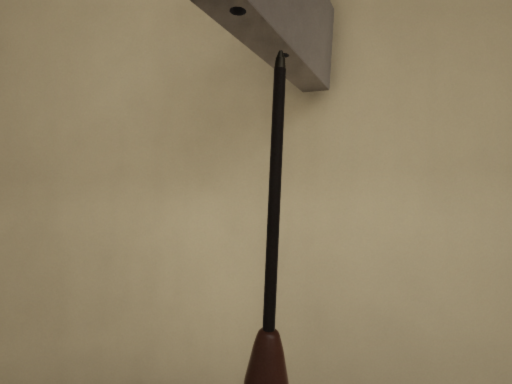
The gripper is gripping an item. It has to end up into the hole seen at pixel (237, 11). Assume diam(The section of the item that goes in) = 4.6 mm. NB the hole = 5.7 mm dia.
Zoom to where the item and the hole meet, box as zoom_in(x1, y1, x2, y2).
zoom_in(190, 0, 370, 180)
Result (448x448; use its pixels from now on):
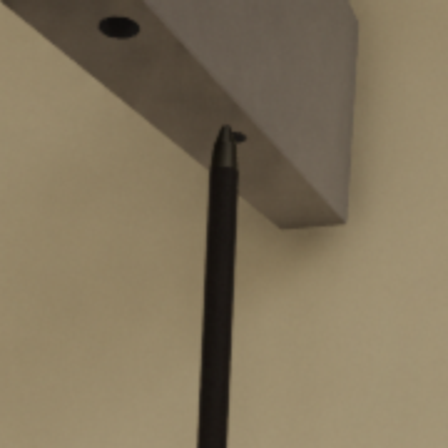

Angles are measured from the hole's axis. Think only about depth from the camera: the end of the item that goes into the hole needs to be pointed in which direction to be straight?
Toward the camera

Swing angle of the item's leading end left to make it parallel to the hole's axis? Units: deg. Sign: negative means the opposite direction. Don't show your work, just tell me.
0

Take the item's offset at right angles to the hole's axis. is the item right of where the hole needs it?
yes

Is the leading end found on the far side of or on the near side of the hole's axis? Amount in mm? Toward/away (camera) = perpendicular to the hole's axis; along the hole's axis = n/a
far side, 10.3 mm

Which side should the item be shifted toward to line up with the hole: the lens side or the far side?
the lens side
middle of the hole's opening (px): (119, 27)
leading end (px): (226, 127)
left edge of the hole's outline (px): (98, 26)
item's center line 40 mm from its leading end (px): (214, 390)
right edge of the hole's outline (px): (139, 28)
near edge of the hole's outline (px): (117, 16)
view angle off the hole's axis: 63°
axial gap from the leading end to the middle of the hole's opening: 8.4 mm
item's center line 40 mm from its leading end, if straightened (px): (212, 392)
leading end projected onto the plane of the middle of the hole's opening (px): (228, 70)
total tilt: 5°
